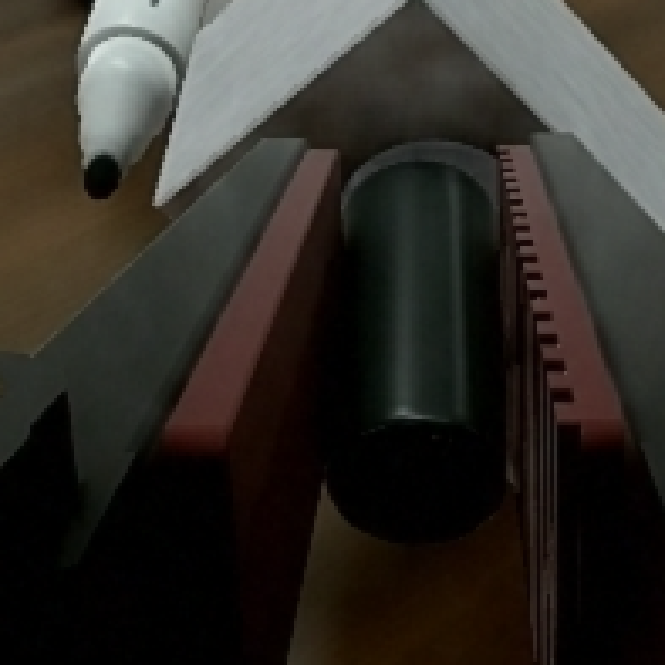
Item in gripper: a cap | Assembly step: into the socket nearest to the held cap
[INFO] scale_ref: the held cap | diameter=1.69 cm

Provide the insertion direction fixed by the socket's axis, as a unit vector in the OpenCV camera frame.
[-0.02, -0.66, 0.75]

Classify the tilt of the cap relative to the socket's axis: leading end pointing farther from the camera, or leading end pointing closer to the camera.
Farther

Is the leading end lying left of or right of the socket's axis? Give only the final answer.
Left

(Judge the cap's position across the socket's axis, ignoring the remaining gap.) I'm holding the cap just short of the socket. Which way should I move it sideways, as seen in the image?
Right.

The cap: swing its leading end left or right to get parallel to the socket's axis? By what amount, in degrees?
Left, 1°

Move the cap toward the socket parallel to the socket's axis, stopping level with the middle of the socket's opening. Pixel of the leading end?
[419, 204]

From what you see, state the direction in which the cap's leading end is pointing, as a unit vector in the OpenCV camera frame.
[-0.01, -0.63, 0.78]

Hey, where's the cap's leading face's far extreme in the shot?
[421, 291]

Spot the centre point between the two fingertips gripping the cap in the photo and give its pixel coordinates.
[420, 259]

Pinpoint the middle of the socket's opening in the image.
[433, 222]

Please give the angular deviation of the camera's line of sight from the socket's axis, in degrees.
37°

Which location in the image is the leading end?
[420, 227]

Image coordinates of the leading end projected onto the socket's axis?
[434, 245]

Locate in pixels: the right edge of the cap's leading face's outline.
[500, 226]

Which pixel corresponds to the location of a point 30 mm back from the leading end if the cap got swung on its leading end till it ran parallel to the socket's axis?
[422, 434]

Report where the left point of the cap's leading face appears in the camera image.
[339, 227]

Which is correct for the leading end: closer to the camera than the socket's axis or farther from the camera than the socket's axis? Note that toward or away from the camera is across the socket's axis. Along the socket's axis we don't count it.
Closer

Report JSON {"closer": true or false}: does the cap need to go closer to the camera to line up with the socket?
{"closer": false}
